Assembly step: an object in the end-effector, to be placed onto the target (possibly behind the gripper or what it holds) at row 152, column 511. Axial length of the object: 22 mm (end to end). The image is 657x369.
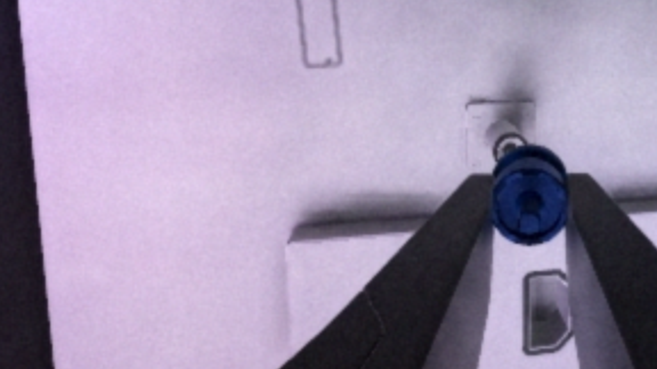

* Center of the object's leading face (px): (529, 180)
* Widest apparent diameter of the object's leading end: 76 px
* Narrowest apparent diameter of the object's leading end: 73 px
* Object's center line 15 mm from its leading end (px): (529, 208)
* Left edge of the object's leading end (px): (491, 181)
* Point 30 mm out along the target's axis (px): (542, 195)
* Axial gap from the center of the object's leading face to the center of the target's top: 1.98 cm
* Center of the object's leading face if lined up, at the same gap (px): (530, 178)
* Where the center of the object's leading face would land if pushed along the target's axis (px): (511, 154)
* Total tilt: 12 degrees
